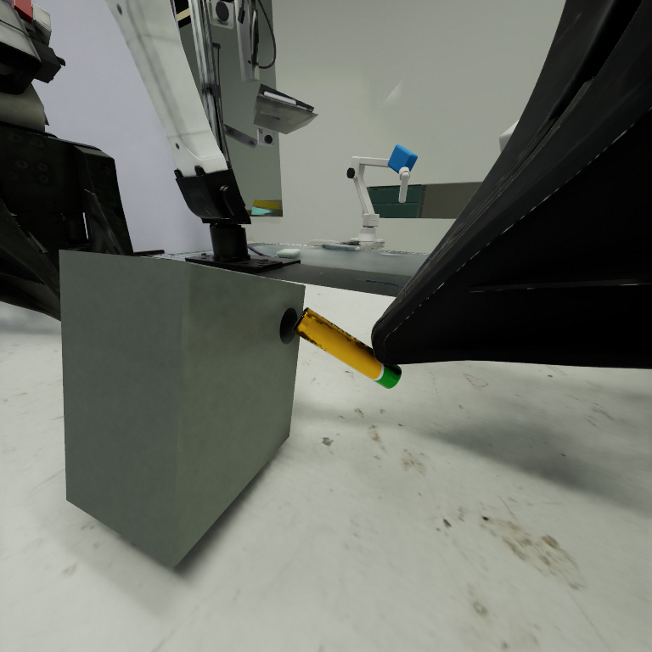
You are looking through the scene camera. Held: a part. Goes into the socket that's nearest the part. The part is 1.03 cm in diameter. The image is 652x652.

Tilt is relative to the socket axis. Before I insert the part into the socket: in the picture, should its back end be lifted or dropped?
Lifted

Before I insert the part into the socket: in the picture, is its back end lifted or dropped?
Dropped

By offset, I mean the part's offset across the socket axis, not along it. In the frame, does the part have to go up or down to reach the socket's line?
It has to go down in the frame.

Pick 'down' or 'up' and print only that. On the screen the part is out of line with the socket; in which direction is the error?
up

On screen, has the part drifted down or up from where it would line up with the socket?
Up

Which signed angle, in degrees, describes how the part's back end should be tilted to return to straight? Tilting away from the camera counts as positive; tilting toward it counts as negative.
-30°

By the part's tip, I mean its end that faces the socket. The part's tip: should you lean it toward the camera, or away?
away

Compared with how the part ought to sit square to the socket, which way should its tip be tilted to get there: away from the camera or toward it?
Away from the camera
